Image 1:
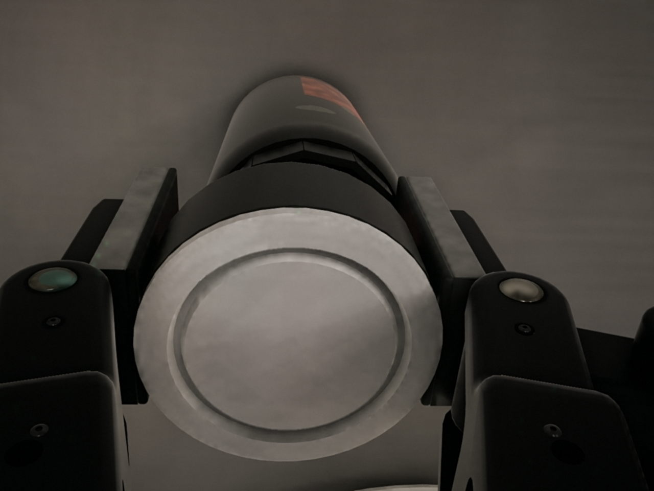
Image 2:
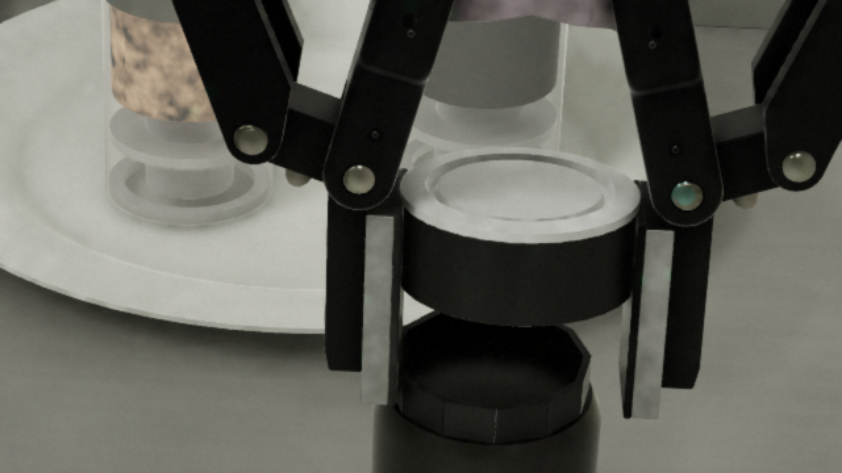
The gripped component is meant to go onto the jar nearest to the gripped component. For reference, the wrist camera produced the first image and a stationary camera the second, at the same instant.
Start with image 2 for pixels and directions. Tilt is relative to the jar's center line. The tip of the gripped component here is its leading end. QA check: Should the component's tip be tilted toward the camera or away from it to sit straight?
The tip should be tilted 6.4° away from the camera.

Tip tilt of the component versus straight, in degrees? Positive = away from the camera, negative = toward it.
-6.4°

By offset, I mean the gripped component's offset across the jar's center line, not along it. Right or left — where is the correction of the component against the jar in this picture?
Left
